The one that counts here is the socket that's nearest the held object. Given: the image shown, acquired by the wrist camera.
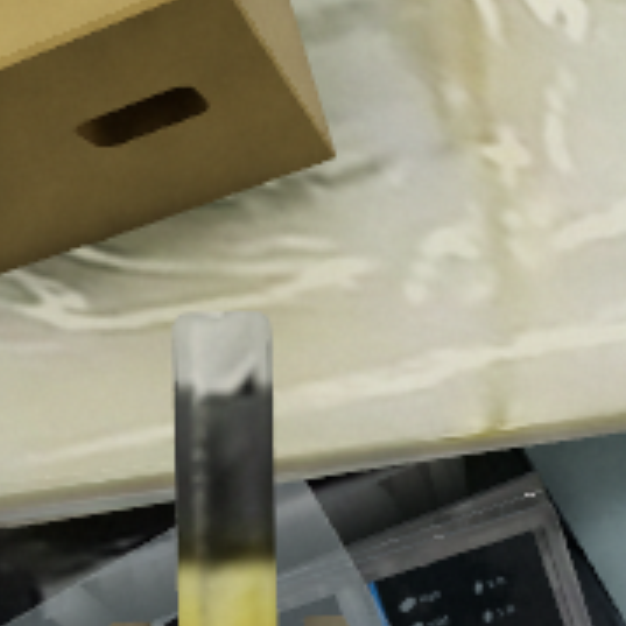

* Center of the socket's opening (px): (143, 118)
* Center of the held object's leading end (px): (222, 312)
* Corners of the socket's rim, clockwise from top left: (66, 128), (188, 82), (214, 108), (103, 150)
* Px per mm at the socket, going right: 9.7
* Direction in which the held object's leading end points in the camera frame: [-0.02, -1.00, -0.07]
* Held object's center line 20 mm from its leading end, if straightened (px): (279, 501)
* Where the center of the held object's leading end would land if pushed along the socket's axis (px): (158, 104)
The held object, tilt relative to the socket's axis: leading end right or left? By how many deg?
15.7 degrees right
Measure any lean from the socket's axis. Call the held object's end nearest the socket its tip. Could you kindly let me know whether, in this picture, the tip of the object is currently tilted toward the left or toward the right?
The tip is tilted toward the right.
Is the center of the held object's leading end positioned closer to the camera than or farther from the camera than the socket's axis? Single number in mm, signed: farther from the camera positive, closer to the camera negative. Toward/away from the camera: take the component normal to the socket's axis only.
-2.8
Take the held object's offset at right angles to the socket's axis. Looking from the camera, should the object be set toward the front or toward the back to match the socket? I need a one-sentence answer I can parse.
It should be set toward the back.
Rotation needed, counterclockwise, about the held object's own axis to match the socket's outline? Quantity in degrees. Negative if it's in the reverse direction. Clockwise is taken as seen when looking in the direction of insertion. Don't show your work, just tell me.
13.6
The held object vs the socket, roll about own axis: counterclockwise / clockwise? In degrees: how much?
13.6 degrees clockwise
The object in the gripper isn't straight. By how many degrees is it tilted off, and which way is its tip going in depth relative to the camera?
3.2°, tip toward the camera
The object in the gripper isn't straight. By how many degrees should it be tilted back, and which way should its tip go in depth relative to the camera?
3.2°, tip away from the camera
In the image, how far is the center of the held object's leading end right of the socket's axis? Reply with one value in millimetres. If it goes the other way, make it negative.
1.9
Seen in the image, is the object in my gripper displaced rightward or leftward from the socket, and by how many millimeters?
Rightward, 1.9 mm
